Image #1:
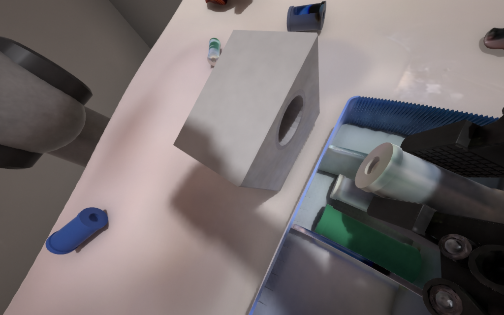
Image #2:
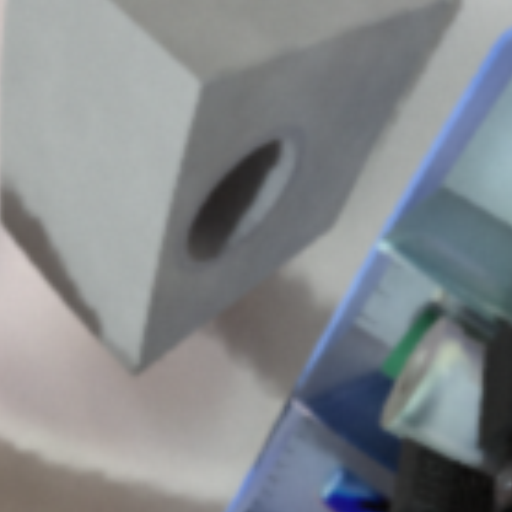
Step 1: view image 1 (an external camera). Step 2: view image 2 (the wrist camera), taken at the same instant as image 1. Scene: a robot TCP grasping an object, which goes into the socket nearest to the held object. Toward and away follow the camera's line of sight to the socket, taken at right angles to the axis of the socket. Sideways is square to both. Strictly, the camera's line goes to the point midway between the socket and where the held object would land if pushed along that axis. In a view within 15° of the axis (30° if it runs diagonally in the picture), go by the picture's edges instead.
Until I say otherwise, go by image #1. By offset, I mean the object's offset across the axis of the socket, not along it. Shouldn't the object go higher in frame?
Yes
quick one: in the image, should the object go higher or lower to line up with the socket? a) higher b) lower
a
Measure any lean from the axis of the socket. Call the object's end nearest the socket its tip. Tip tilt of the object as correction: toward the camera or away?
As correction, the tip should be tilted 13° away from the camera.
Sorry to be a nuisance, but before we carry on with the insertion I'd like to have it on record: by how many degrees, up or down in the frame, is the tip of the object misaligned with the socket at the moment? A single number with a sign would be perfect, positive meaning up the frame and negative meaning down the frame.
+6°
